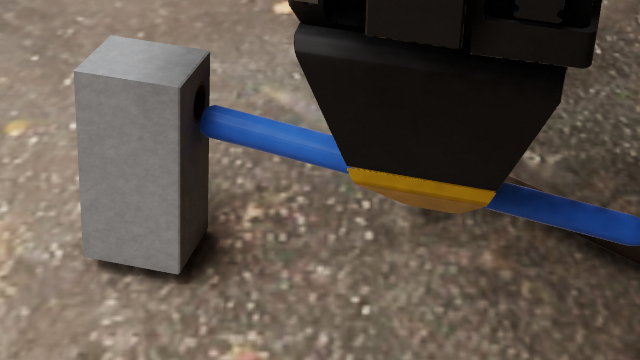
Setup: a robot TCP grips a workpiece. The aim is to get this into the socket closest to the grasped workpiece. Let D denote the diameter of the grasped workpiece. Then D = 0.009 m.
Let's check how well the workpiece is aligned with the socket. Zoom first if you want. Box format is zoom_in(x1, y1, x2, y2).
zoom_in(150, 50, 280, 180)
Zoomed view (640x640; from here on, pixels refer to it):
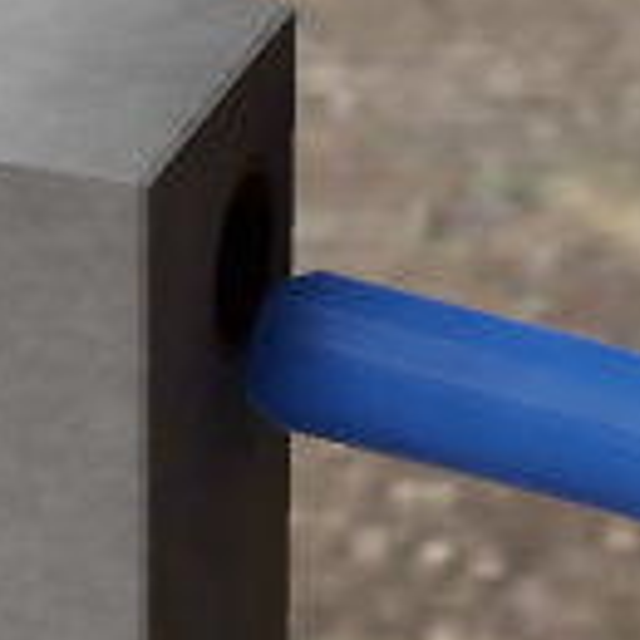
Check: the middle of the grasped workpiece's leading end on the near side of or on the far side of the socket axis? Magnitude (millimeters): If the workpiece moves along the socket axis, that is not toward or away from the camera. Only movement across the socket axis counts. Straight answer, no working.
far side, 2.5 mm
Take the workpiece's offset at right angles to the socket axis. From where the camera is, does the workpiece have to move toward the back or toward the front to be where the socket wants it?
front
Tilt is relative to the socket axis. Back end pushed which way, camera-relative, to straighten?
Toward the camera.
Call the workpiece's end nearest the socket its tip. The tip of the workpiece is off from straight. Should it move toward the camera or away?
away
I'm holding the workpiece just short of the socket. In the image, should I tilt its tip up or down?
Down
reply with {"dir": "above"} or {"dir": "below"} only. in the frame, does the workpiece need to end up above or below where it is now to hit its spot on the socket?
{"dir": "above"}
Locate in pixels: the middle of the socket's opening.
x=243, y=258
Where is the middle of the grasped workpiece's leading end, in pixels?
x=266, y=340
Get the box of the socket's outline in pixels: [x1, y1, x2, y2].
[214, 170, 271, 346]
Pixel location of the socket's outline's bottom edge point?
x=229, y=348
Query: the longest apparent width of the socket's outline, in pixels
178 px
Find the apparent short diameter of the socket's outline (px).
50 px
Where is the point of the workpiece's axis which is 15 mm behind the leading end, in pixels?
x=523, y=407
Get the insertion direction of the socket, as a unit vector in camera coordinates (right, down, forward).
[-0.97, -0.16, 0.17]
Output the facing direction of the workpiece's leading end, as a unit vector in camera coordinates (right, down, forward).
[-0.96, -0.25, 0.11]
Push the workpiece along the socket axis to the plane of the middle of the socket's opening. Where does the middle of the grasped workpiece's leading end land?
x=244, y=336
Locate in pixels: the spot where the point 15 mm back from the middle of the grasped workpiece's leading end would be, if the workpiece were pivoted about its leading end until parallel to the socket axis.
x=525, y=382
